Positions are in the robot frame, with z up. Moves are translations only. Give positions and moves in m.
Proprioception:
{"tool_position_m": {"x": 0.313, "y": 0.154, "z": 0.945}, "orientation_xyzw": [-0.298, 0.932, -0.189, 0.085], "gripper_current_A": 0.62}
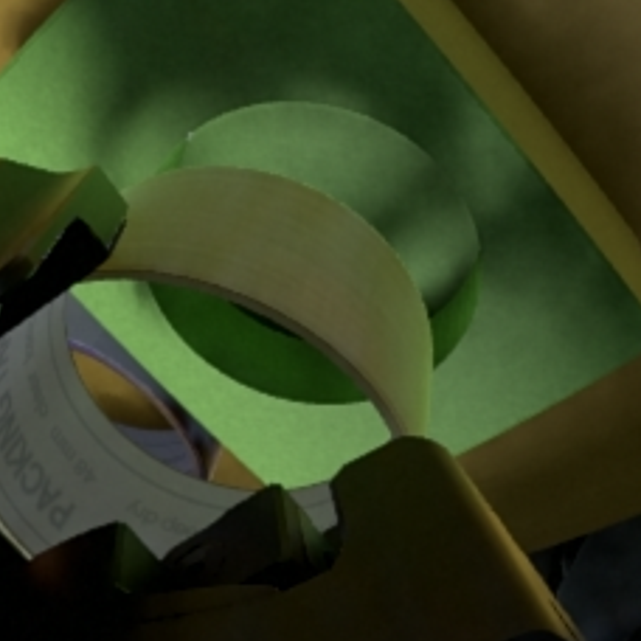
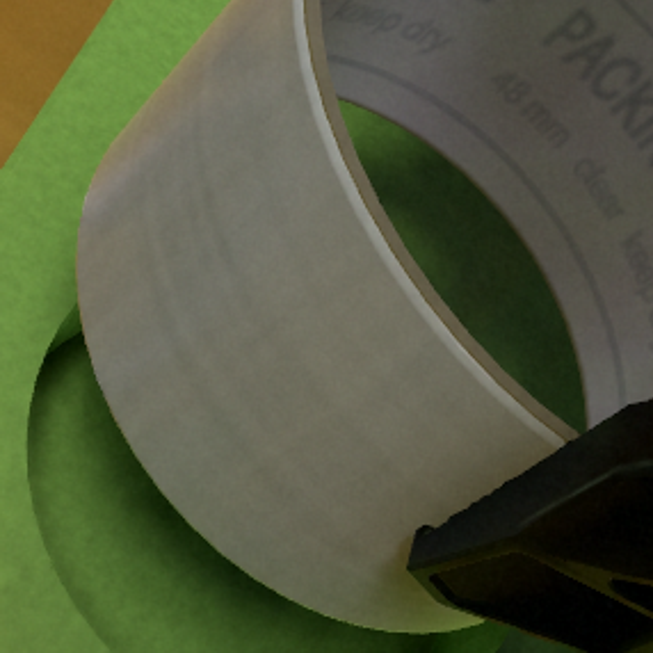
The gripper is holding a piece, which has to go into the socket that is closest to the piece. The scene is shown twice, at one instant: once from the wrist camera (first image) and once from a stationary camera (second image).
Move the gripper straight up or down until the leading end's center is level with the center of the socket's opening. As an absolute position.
{"x": 0.313, "y": 0.154, "z": 0.914}
